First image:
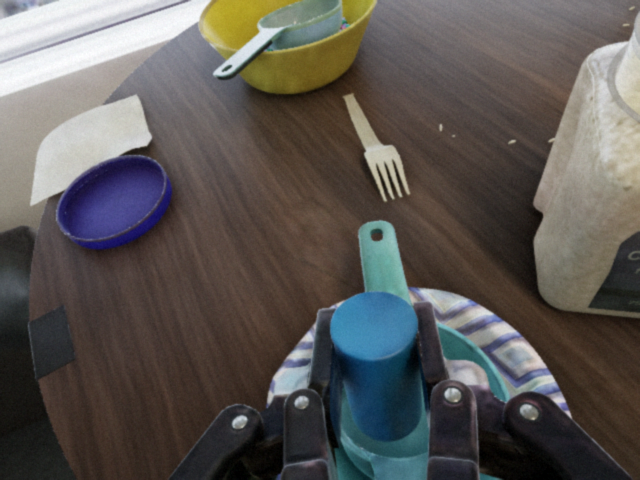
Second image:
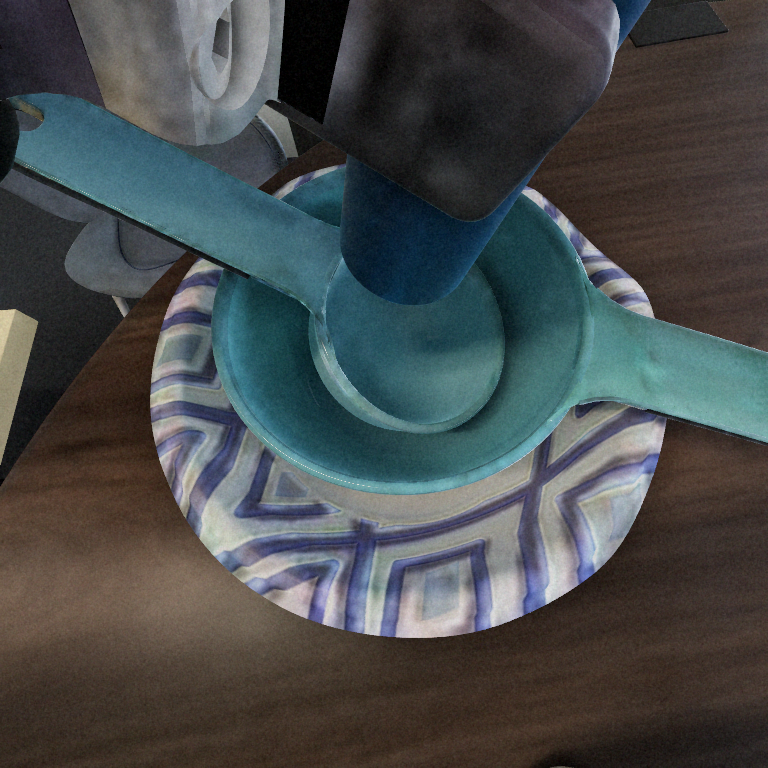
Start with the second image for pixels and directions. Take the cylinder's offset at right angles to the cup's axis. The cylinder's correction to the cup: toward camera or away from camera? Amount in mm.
Toward camera, 9.4 mm.

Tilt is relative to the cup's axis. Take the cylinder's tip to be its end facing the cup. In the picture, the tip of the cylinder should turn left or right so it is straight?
right

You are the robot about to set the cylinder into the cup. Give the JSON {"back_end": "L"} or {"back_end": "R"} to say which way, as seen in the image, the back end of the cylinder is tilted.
{"back_end": "R"}

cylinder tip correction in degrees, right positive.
12

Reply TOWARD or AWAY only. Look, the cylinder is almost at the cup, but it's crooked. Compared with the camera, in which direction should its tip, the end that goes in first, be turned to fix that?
TOWARD

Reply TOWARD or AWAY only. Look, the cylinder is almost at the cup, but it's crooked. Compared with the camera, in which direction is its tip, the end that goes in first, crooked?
AWAY

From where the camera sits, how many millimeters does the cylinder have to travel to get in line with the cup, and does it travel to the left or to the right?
1.3 mm, to the left

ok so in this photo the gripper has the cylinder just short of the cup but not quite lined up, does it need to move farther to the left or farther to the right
farther to the left
